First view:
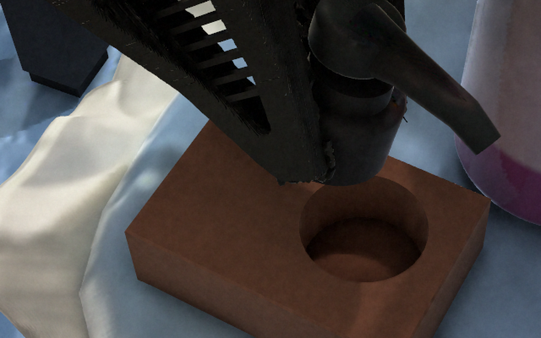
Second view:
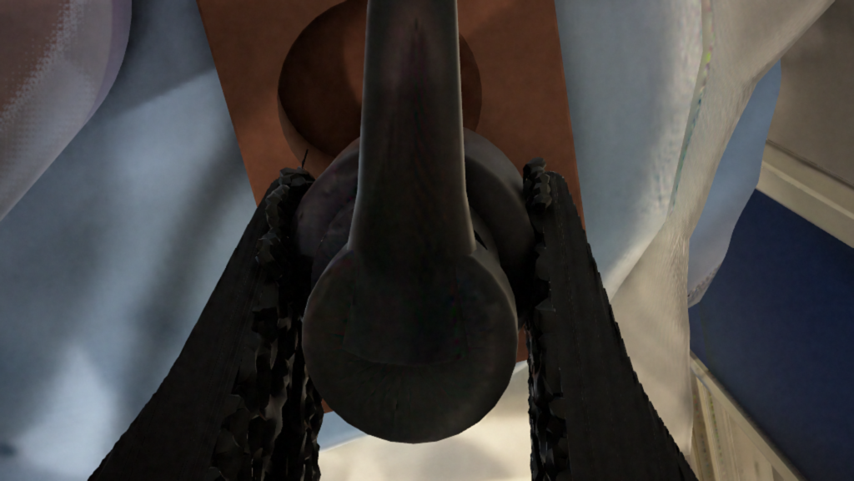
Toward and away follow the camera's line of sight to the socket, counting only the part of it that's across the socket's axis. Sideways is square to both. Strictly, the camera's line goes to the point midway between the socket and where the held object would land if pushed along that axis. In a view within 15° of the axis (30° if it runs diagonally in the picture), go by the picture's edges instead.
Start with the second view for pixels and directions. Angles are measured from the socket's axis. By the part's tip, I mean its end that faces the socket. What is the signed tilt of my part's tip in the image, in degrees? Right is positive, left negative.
9°
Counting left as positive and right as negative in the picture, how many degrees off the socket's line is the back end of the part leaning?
9°
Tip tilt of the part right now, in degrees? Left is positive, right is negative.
-9°
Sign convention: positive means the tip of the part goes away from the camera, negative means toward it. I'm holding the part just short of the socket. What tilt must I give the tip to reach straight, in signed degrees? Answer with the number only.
-13
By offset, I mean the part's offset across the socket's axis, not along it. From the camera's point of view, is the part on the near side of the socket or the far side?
The far side.
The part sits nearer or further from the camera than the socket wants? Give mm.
Further, 10.5 mm.
